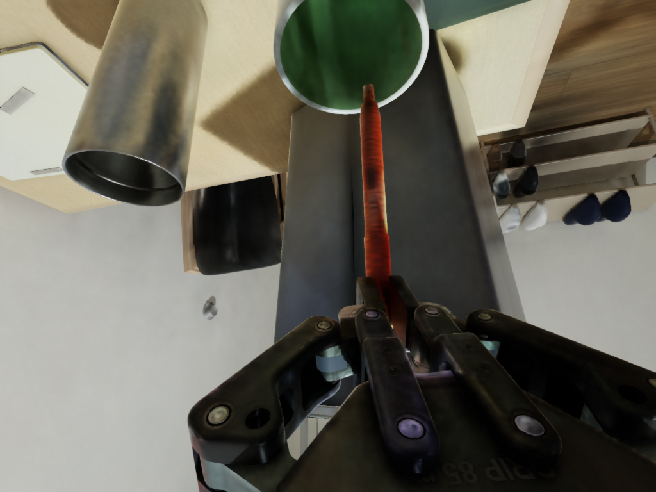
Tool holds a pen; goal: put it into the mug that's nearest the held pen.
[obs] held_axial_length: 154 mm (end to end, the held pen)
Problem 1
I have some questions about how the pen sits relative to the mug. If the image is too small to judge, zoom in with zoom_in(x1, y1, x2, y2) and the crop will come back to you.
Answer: zoom_in(270, 0, 540, 270)
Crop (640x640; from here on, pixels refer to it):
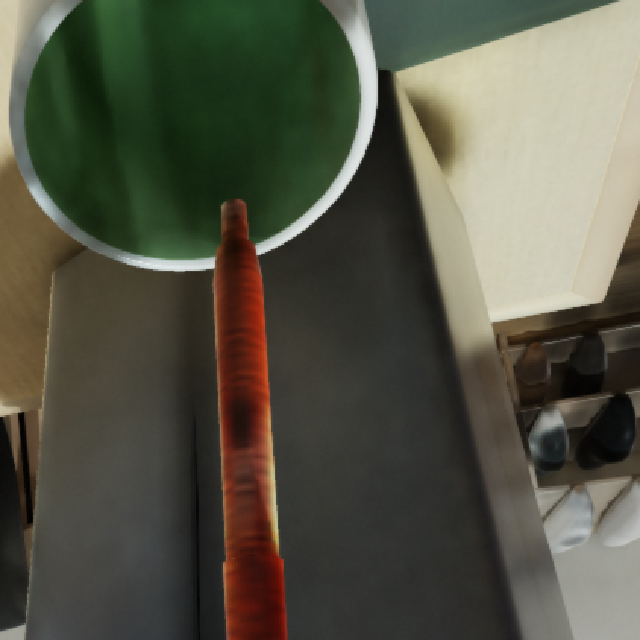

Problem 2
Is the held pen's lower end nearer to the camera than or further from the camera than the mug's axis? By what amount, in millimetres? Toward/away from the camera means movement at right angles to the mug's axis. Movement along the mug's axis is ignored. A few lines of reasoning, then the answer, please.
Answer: Leading end at (233, 206), mug at (190, 142)
Gap along the axis ≈ 3.5 mm
Pushed straight in, it lands at (232, 196)
Its miss has a component of 58.9 px further from the camera
Scale that way ≈ 3.45 px/mm
Offset = 58.9 / 3.45 = 17.1 mm
So: 17.1 mm further

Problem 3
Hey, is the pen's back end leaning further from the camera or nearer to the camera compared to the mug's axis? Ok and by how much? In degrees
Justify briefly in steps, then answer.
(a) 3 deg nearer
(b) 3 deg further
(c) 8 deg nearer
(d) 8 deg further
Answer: Leading end at (233, 206)
50 mm back along its center line: (242, 390)
If it were straight, that would be at (244, 373)
The difference has a component of 17.7 px further from the camera
At about 2.51 px/mm, that's 17.7 / 2.51 = 7.1 mm
Its back end leans asin(7.1 / 50) = 8° that way, so its leading end points nearer to the camera
So: d
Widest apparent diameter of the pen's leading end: 25 px
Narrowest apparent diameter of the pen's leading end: 17 px
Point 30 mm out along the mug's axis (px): (195, 242)
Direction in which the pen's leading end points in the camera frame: [-0.02, -0.98, 0.22]
